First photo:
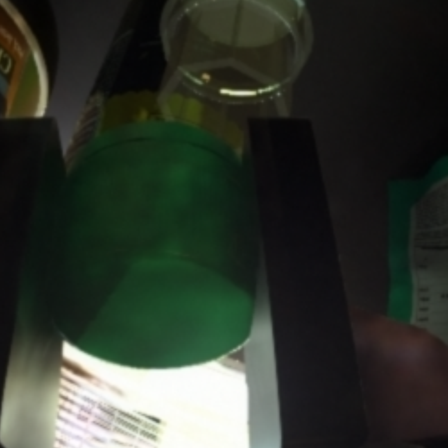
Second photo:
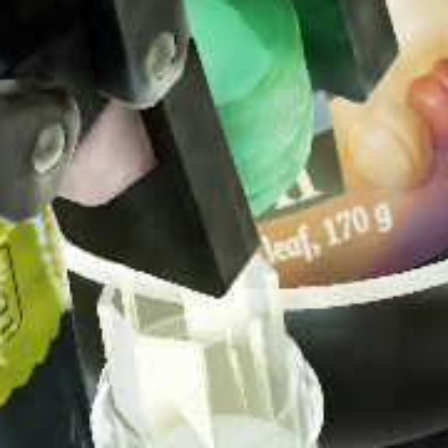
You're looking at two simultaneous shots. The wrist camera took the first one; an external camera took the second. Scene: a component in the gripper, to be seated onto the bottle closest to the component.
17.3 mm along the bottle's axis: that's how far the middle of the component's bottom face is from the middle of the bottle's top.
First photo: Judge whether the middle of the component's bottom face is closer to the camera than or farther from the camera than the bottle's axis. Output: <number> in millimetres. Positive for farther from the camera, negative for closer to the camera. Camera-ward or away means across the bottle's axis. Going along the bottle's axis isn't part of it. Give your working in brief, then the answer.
The first photo: leading end at (157, 194), bottle at (223, 110)
The second photo: leading end at (202, 139), bottle at (187, 289)
Let g be the gap along the axis, d the offset away from the first photo's camera, and s the offset to the right in the first photo
s ≈ -6.5 mm
In the first photo it looks 12.2 mm out along the axis: 0.69 g + 0.73 d + 0.04 s = 12.2
In the second photo it looks 4.3 mm across the axis (right is positive): -0.68 d - 0.74 s = 4.3
Solving: g = 17.3 mm, d = 0.7 mm
Final answer: 0.7
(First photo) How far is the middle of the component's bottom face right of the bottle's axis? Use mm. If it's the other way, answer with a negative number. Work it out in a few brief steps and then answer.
Leading end at (157, 194), bottle at (223, 110)
Gap along the axis ≈ 17.3 mm
Pushed straight on, it lands at (180, 105)
Its miss has a component of 43.4 px left
Scale that way ≈ 6.68 px/mm
Offset = 43.4 / 6.68 = 6.5 mm
Final answer: -6.5
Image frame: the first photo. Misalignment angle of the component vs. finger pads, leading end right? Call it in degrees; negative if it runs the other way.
0
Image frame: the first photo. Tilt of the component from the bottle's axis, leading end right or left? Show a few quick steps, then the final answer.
Leading end at (157, 194)
10 mm back along its center line: (155, 253)
If it were straight, that would be at (141, 258)
The difference has a component of 12.7 px right
At about 8.32 px/mm, that's 12.7 / 8.32 = 1.5 mm
Its rear end leans asin(1.5 / 10) = 9° that way, so its leading end points left
Final answer: Left
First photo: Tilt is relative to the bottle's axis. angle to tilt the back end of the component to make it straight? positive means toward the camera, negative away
-9°
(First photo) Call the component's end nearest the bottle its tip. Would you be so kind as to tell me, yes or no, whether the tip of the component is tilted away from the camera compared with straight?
Yes
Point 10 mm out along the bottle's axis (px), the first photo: (214, 160)
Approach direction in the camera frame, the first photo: [0.21, -0.75, 0.62]
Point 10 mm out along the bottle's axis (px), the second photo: (176, 224)
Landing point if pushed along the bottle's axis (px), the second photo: (219, 253)
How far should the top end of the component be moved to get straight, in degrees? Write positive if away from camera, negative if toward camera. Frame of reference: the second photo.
+12°
